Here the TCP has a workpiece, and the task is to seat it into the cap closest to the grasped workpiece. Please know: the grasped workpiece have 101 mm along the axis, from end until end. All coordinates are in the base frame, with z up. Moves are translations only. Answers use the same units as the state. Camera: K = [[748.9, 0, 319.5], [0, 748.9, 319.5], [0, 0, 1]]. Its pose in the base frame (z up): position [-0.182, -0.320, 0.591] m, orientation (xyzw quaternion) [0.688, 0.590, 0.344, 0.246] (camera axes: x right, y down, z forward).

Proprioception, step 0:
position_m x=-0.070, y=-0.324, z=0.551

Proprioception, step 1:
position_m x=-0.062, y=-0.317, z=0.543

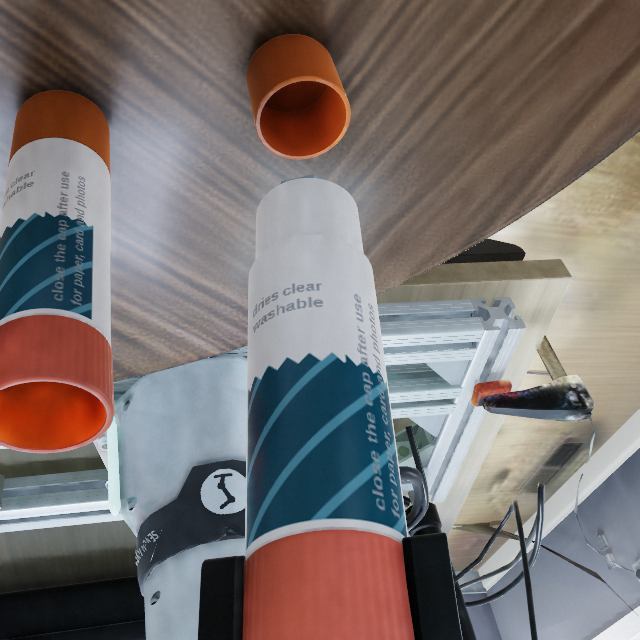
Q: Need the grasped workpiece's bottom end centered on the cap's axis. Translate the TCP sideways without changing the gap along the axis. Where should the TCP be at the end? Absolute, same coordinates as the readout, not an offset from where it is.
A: x=-0.057, y=-0.311, z=0.543
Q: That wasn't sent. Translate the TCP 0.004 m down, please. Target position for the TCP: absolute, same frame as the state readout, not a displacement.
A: x=-0.062, y=-0.317, z=0.539
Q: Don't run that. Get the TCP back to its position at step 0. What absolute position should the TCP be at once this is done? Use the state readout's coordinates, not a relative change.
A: x=-0.070, y=-0.324, z=0.551
